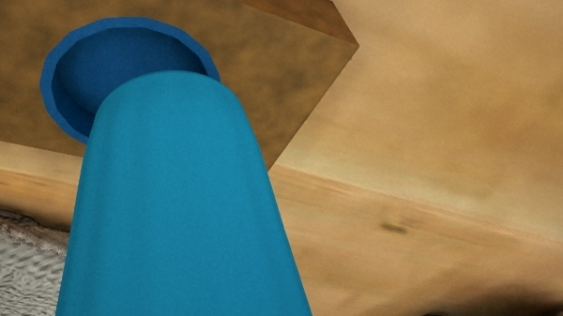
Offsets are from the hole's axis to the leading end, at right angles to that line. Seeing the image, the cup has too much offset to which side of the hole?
The right
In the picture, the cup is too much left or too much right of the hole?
Too much right
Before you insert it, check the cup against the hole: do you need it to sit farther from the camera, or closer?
Closer
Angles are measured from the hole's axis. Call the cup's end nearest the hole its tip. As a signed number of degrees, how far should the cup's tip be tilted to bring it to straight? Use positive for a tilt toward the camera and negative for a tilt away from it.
-5.6°
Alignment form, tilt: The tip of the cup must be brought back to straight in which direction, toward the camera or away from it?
The tip must be brought back 5.6° away from the camera.
